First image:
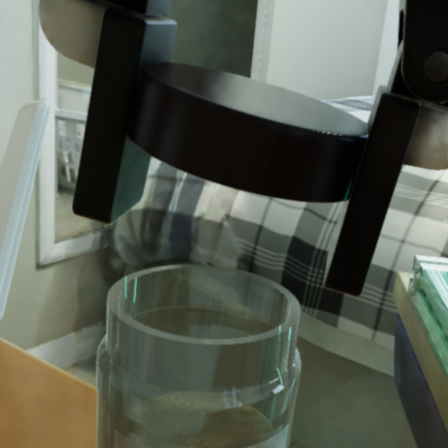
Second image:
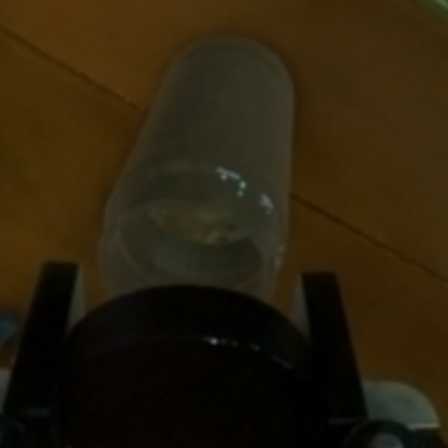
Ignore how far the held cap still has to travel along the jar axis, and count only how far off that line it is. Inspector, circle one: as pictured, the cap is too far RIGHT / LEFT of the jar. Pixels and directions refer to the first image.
Right
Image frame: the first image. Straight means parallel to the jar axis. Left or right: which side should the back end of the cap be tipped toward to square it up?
Left
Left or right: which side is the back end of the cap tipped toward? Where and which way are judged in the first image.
Right
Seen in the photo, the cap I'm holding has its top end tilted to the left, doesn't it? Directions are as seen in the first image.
No
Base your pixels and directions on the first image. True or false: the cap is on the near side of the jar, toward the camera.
False
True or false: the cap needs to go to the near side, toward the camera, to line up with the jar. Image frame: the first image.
True
